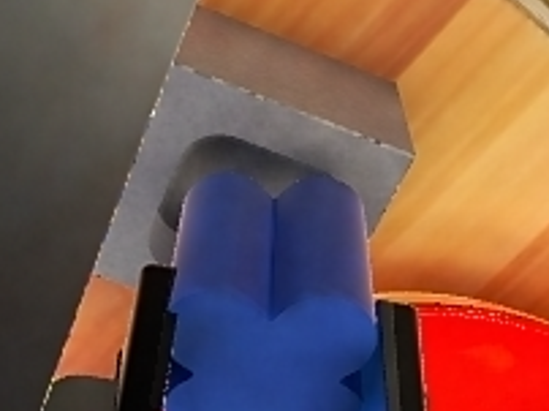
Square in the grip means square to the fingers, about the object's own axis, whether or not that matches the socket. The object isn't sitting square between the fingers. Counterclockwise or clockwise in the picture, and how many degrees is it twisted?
Counterclockwise, 7.7°
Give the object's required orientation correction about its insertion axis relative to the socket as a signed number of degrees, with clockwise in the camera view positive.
20.6°
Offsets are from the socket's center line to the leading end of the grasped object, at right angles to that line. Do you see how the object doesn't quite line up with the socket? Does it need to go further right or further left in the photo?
It needs to go further left.
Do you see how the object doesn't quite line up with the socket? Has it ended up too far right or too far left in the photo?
It's ended up too far right.
